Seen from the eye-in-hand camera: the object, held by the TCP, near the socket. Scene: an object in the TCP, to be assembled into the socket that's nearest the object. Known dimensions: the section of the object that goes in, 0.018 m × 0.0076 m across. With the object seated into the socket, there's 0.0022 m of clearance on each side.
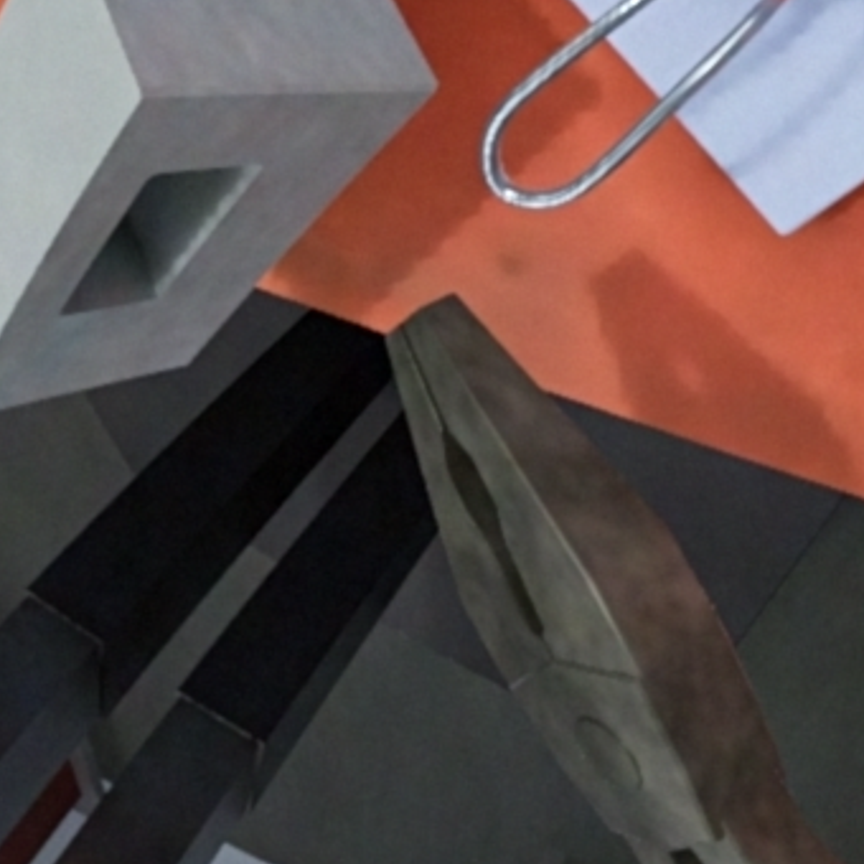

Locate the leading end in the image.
[418, 313]
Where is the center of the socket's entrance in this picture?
[155, 243]
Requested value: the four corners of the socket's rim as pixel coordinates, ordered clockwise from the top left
[150, 173], [266, 163], [159, 298], [55, 317]
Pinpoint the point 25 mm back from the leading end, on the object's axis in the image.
[547, 552]
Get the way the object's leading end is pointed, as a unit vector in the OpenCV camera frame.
[-0.47, -0.88, -0.05]
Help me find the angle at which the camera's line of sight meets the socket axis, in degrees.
65.9°
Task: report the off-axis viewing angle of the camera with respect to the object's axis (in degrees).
84.7°
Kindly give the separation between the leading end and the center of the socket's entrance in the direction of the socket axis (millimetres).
15.2 mm
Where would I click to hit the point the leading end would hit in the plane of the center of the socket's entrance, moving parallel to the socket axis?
[348, 177]
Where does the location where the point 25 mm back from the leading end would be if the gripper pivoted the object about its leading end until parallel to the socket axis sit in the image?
[550, 554]
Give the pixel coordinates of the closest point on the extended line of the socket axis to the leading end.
[222, 392]
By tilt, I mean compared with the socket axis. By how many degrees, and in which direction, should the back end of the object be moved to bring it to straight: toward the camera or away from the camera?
9.8°, toward the camera
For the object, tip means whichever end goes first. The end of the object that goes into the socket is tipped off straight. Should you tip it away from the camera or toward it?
away
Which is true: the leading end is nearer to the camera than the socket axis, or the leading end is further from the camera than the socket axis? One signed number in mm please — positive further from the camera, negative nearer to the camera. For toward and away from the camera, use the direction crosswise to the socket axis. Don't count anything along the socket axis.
6.5
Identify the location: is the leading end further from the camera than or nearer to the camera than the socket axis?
further
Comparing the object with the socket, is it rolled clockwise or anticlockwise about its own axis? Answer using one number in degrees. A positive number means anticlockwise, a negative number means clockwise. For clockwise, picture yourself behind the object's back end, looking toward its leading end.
18.3
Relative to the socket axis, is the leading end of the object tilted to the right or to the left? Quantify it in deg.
left, 0.5°
